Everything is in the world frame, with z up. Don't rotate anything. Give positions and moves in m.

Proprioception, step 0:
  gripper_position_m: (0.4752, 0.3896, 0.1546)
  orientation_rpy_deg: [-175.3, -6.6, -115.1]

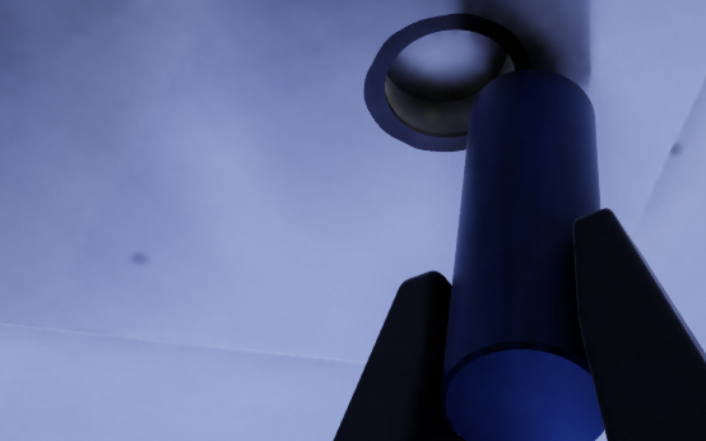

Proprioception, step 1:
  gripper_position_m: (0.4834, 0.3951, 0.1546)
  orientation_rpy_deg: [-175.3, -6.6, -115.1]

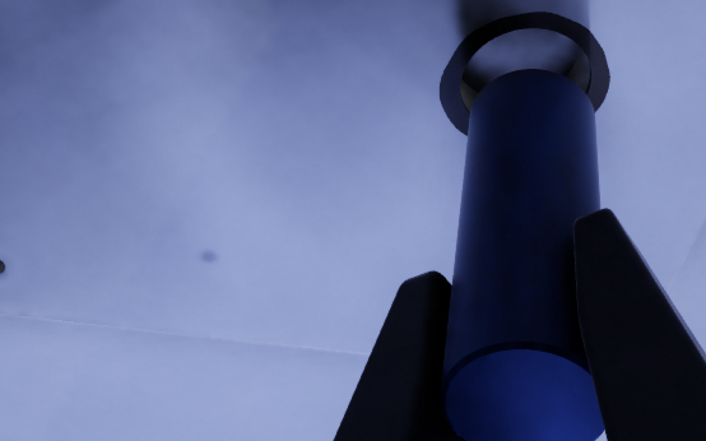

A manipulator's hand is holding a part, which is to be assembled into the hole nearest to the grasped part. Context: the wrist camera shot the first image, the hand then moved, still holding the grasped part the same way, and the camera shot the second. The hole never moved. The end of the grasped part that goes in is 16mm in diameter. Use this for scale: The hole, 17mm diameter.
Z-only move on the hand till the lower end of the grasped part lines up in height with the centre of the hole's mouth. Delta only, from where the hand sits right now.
(0.0000, 0.0000, -0.0050)

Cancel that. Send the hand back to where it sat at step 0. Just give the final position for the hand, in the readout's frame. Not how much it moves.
(0.4752, 0.3896, 0.1546)

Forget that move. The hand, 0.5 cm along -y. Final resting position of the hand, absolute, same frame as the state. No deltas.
(0.4834, 0.3901, 0.1546)
